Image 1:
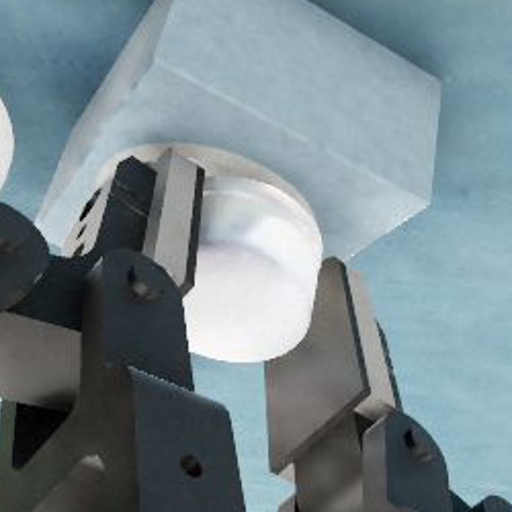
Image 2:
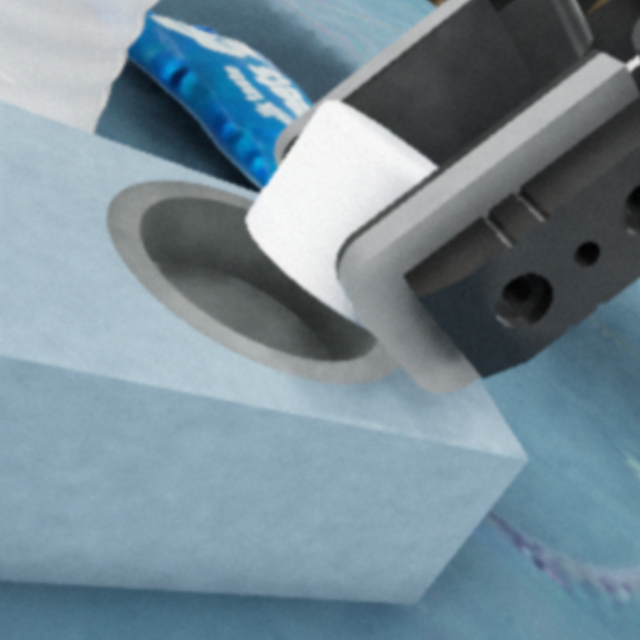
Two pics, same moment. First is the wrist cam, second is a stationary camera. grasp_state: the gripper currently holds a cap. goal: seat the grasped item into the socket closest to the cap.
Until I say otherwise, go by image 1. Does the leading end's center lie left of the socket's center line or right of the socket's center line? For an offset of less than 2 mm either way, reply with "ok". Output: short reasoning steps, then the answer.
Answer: Leading end at (241, 233), socket at (205, 217)
Gap along the axis ≈ 4.7 mm
Pushed straight in, it lands at (246, 213)
Its miss has a component of 38.5 px right
Scale that way ≈ 5.29 px/mm
Offset = 38.5 / 5.29 = 7.3 mm
Answer: right
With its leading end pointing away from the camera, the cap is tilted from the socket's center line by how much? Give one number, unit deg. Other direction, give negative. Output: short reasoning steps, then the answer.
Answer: If it were straight, the cap would be seen about 57° from end-on
It's seen about 46° from end-on
Its tail end leans 57 - 46 = 11° toward the camera, so its leading end points away from the camera
Answer: +11
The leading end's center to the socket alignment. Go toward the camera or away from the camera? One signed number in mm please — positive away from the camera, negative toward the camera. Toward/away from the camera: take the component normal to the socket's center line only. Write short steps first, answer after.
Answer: Image 1: leading end at (241, 233), socket at (205, 217)
Image 2: leading end at (338, 281), socket at (267, 273)
Let g be the gap along the axis, d the offset away from image 1's camera, and s the offset to the right in image 1
s ≈ 7.3 mm
In image 1 it looks 1.2 mm out along the axis: 0.84 g + 0.55 d - 0.01 s = 1.2
In image 2 it looks 3.6 mm out along the axis: 0.9 g - 0.31 d - 0.29 s = 3.6
Solving: g = 4.7 mm, d = -4.8 mm
Answer: +4.8
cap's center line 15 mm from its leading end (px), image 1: (226, 294)
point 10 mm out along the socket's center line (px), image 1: (194, 260)
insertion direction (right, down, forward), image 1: [0.19, -0.83, 0.53]
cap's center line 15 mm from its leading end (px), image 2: (407, 191)
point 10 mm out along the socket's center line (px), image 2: (301, 212)
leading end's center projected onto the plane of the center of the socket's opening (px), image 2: (321, 309)
